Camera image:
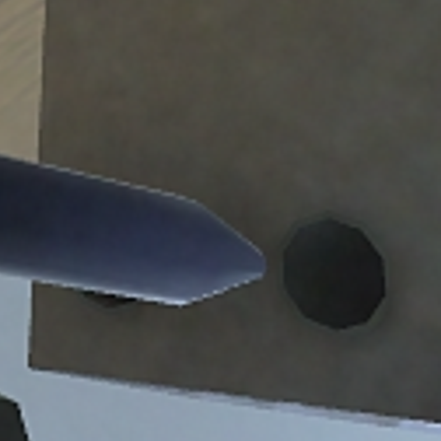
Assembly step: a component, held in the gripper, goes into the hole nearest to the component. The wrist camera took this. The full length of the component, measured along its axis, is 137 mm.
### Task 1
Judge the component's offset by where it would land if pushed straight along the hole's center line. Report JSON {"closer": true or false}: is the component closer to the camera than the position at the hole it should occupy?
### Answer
{"closer": false}

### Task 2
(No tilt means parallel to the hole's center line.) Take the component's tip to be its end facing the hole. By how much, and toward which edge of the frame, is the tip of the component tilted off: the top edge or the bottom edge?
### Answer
5° toward the top edge

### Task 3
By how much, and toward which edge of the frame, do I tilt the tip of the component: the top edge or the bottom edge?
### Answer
5° toward the bottom edge

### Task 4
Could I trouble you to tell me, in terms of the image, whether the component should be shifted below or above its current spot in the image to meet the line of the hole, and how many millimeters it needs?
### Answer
Above, 2 mm

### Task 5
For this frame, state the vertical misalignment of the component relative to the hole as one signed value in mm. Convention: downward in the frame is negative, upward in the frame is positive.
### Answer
-2 mm

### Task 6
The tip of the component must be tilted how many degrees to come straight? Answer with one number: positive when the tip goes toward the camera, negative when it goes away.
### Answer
-11°

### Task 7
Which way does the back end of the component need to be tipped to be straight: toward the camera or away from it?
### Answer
The back end needs to be tipped toward the camera.

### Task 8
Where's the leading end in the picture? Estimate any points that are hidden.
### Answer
(254, 263)

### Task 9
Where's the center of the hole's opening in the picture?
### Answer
(332, 273)

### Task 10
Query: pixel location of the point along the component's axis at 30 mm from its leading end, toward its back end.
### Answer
(61, 225)

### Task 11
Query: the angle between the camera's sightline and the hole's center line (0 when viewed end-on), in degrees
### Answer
23°

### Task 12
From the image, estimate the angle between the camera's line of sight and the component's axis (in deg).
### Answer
38°

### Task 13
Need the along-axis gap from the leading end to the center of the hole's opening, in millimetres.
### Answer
17 mm

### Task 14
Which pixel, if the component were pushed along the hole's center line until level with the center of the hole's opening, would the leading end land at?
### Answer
(318, 285)

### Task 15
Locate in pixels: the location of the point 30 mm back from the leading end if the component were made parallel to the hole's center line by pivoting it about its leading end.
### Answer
(112, 216)
